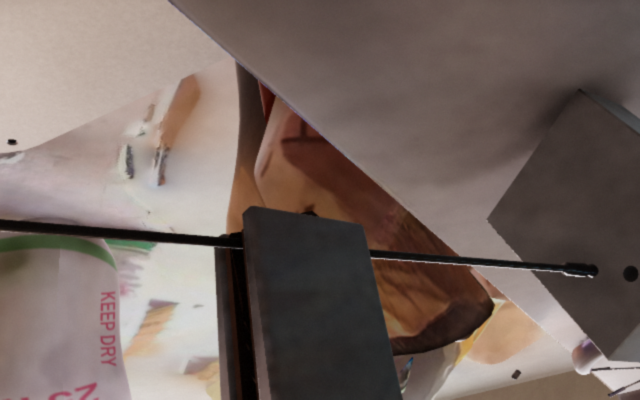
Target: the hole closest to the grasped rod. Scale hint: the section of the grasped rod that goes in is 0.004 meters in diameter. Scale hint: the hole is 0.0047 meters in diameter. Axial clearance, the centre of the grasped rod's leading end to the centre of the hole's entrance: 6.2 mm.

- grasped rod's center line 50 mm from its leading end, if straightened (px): [472, 249]
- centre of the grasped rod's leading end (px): [594, 270]
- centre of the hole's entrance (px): [630, 273]
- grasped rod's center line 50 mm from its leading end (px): [472, 261]
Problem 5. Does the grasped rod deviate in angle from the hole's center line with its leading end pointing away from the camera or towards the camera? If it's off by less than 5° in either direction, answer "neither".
neither
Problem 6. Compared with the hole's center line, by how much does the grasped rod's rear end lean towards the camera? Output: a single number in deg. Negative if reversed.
0.7
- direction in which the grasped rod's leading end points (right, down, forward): [0.82, 0.10, 0.56]
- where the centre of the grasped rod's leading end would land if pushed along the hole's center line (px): [607, 273]
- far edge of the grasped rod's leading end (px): [589, 269]
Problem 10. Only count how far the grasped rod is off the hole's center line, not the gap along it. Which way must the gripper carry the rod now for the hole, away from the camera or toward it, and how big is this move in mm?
Toward the camera, 7.1 mm.
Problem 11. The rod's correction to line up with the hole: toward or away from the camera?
Toward
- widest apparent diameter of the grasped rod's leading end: 13 px
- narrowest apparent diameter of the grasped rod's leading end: 11 px
